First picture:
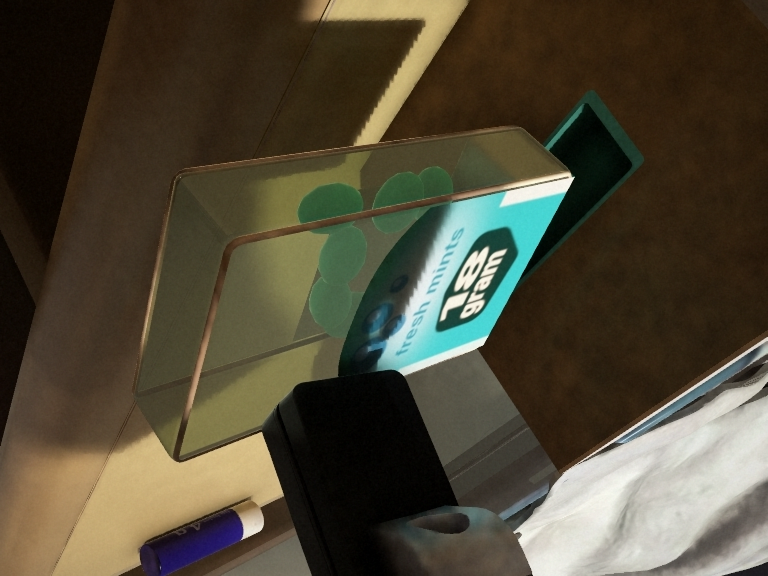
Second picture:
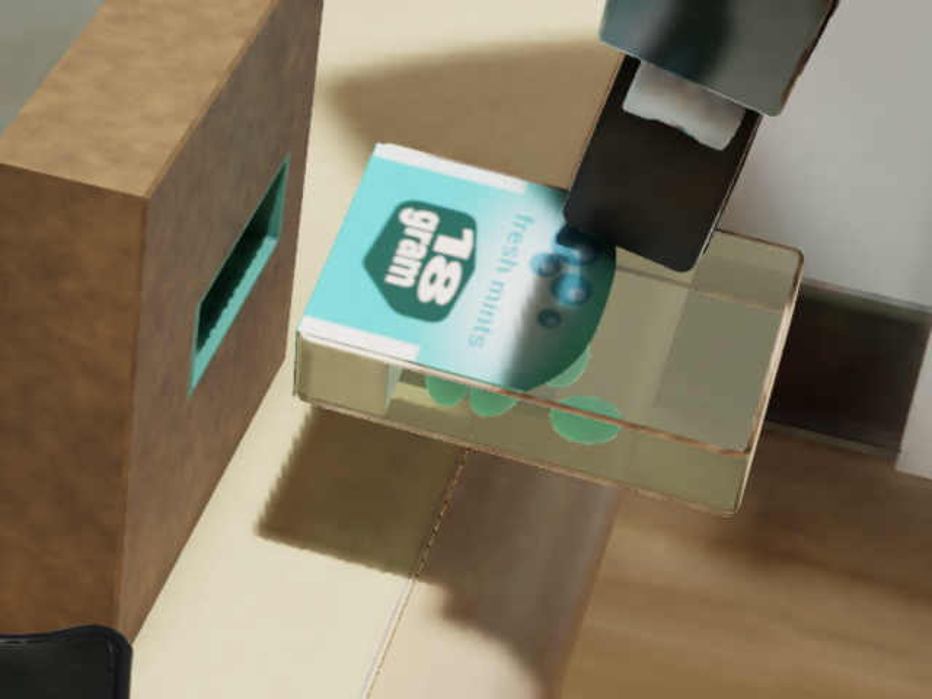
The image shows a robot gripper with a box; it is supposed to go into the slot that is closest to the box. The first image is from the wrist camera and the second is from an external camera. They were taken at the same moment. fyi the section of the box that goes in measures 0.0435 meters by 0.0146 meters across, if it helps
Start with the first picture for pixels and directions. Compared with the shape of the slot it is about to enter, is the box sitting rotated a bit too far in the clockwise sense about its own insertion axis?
No
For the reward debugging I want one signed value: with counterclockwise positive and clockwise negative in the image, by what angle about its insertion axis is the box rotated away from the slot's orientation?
14°
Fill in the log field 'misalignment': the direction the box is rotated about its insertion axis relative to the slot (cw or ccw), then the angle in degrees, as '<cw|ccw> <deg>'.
ccw 14
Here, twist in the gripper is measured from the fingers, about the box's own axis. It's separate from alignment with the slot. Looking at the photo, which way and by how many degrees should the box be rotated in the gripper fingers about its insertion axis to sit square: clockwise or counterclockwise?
clockwise, 16°
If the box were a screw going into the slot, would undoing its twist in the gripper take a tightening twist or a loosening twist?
It would take a tightening twist of 16 degrees.
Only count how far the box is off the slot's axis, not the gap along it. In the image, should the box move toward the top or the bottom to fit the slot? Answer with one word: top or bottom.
top
